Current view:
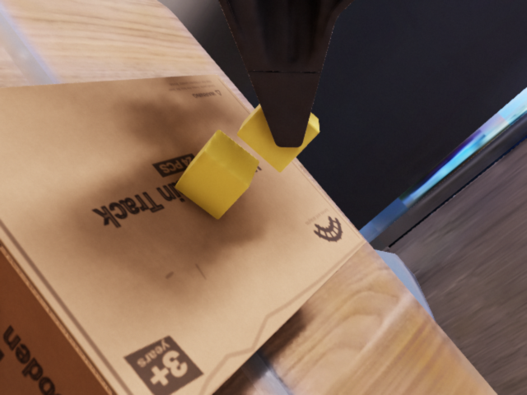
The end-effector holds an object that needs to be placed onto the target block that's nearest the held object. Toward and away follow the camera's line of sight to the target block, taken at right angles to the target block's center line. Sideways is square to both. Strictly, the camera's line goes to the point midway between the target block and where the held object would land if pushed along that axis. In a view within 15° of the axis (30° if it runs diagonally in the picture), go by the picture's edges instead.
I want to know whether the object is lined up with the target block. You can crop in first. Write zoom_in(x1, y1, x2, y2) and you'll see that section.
zoom_in(190, 70, 320, 200)
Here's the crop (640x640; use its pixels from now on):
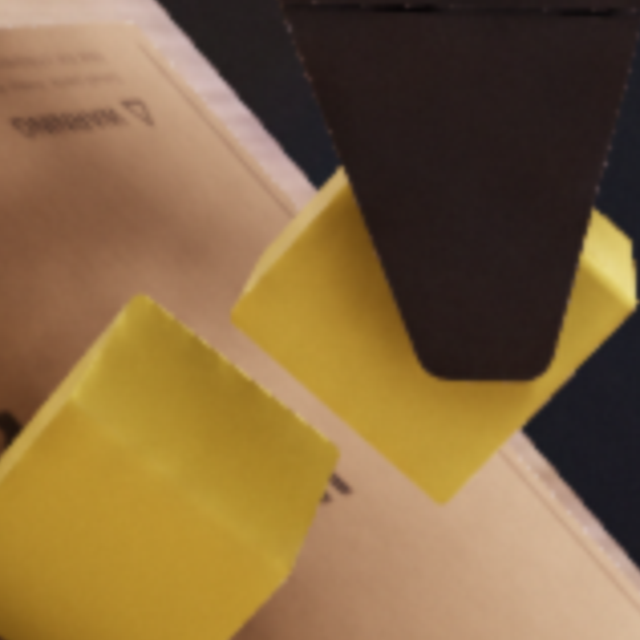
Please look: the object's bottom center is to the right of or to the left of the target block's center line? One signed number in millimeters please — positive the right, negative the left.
6.3
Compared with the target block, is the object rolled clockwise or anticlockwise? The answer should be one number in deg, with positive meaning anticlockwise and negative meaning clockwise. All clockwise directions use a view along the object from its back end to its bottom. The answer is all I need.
-2
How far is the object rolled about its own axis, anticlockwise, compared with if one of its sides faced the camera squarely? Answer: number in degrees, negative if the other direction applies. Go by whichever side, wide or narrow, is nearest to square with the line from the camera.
6
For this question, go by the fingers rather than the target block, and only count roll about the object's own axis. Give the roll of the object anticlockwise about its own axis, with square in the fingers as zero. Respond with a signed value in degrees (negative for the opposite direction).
-2
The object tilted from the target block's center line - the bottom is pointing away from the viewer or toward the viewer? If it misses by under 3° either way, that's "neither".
Toward
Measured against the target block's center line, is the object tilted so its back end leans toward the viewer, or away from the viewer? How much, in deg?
Away, 12°
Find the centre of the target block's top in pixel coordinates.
(214, 425)
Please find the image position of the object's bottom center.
(345, 380)
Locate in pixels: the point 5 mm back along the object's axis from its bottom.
(382, 341)
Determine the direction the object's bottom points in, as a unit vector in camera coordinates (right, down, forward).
[-0.66, 0.69, 0.30]
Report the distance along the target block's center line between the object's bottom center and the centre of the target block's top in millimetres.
11.7 mm
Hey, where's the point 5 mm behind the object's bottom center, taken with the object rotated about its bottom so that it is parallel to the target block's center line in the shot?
(379, 343)
